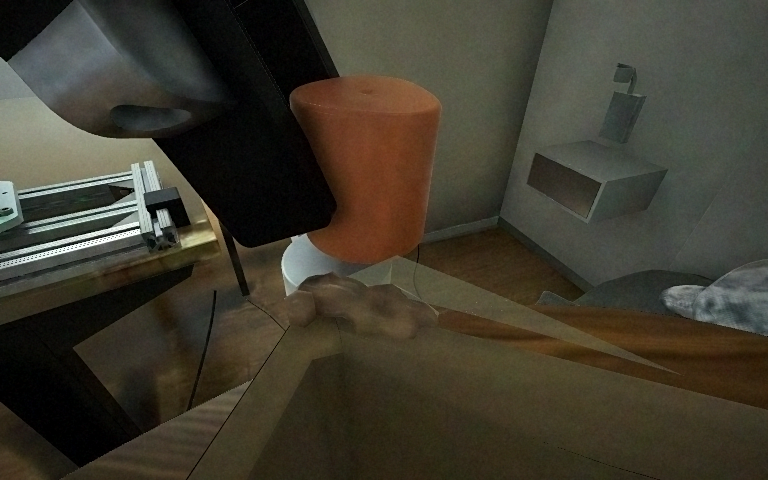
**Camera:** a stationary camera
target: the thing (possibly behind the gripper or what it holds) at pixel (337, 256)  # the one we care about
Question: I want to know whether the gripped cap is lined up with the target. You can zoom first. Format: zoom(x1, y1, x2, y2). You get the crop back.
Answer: zoom(210, 40, 500, 330)
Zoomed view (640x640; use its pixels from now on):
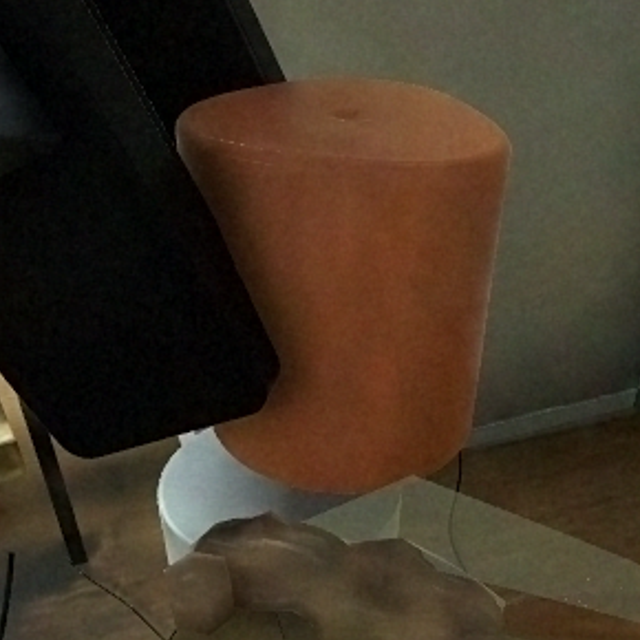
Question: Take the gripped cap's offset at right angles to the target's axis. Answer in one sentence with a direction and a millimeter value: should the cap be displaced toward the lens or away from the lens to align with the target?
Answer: It should be displaced 1.6 mm toward the lens.
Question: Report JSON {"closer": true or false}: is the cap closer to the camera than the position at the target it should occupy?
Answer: {"closer": false}
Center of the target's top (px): (281, 478)
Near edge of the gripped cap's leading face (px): (348, 495)
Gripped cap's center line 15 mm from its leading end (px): (346, 279)
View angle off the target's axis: 50°
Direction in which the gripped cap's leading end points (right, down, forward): [-0.06, 0.79, 0.62]
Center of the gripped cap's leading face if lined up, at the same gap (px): (279, 417)
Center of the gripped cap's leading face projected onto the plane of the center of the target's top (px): (341, 468)
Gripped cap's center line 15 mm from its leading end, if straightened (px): (345, 278)
